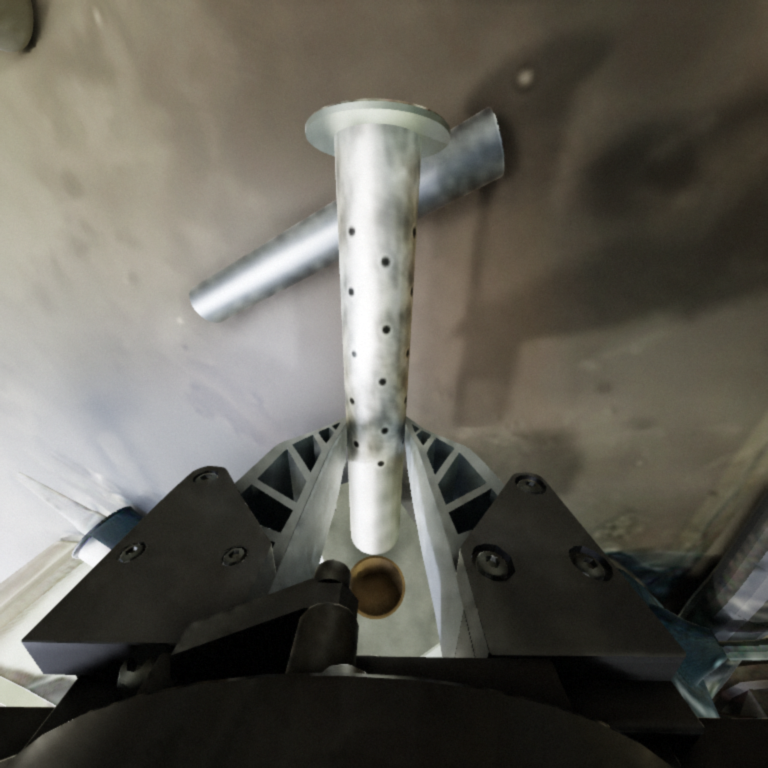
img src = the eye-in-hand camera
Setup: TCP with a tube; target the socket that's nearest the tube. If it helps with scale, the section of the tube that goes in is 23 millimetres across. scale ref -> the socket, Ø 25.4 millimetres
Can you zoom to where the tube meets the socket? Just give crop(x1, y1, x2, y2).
crop(270, 400, 570, 700)
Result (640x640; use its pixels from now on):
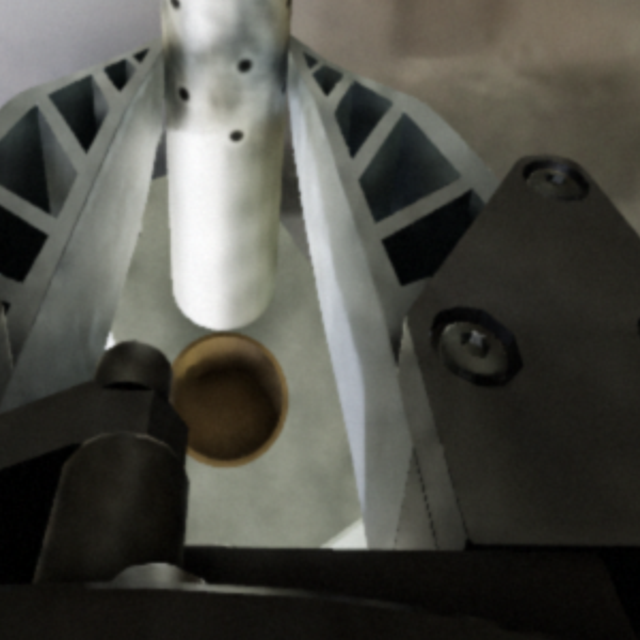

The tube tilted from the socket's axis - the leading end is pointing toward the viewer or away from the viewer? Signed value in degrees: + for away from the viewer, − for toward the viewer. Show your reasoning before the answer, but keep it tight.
If it were straight, the tube would be seen about 36° from end-on
It's seen about 38° from end-on
Its tail end leans 38 - 36 = 2° away from the viewer, so its leading end points toward the viewer
Answer: -2

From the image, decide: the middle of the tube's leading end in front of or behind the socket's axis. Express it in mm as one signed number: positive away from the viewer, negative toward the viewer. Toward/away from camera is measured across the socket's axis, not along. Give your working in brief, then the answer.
Leading end at (224, 281), socket at (225, 393)
Gap along the axis ≈ 20.8 mm
Pushed straight in, it lands at (222, 339)
Its miss has a component of 53.7 px away from the viewer
Scale that way ≈ 4.48 px/mm
Offset = 53.7 / 4.48 = 12.0 mm
Answer: +12.0
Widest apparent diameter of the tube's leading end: 103 px
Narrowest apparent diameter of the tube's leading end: 91 px
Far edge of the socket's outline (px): (227, 336)
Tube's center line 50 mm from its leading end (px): (225, 99)
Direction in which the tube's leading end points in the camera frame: [-0.02, 0.91, 0.41]
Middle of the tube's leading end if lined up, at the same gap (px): (228, 334)
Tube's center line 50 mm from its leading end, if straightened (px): (231, 104)
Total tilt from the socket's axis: 2°
